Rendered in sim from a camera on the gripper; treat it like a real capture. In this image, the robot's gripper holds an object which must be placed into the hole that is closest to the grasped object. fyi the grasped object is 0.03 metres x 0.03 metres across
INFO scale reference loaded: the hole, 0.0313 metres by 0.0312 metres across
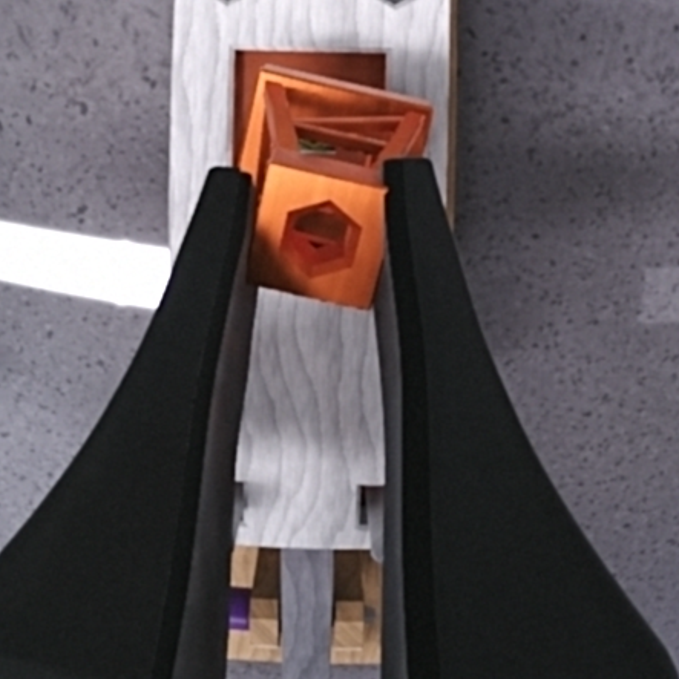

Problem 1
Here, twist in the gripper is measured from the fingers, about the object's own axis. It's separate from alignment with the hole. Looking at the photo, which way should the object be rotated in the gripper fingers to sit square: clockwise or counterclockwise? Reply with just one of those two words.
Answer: counterclockwise
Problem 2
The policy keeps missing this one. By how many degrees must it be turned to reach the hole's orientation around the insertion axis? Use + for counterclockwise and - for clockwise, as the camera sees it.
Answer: 12°
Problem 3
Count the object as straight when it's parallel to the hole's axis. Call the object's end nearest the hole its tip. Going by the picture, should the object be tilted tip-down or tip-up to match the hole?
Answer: tip-down
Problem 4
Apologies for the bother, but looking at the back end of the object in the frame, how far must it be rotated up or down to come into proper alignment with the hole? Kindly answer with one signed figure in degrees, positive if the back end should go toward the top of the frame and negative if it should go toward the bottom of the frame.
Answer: +8°
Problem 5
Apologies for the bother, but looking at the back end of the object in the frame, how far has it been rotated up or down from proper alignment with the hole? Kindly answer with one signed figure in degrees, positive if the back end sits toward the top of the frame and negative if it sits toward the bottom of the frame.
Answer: -8°
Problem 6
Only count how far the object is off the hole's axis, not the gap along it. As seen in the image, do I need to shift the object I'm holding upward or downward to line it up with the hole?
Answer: upward
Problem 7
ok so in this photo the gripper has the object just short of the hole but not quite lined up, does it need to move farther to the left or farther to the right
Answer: farther to the left
